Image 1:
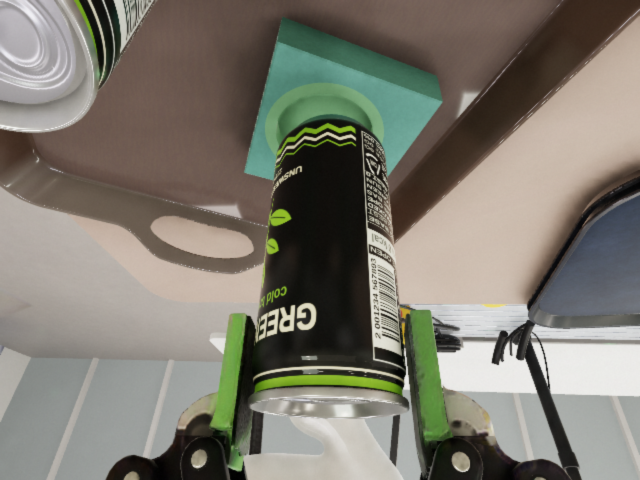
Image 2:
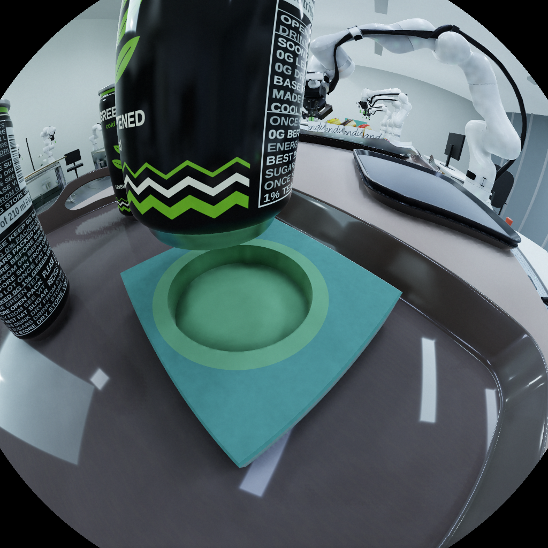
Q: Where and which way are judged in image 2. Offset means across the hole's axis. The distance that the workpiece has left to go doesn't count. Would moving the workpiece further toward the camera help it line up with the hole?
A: Yes
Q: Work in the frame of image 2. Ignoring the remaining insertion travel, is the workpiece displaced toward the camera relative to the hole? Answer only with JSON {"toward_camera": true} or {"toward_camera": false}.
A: {"toward_camera": false}
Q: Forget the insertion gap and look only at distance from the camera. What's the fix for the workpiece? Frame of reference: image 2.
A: Move it toward the camera.
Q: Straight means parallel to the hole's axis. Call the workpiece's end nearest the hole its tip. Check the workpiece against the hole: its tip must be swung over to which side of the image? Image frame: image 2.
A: Right
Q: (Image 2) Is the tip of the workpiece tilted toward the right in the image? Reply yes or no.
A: no
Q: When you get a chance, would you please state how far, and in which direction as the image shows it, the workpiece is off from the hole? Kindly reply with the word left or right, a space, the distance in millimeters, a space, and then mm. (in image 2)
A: left 7 mm
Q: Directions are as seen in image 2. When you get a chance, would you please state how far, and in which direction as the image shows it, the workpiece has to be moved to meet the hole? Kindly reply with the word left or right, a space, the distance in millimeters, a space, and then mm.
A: right 7 mm
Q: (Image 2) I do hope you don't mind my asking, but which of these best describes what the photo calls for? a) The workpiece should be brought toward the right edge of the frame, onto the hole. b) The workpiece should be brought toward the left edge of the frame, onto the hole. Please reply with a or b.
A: a
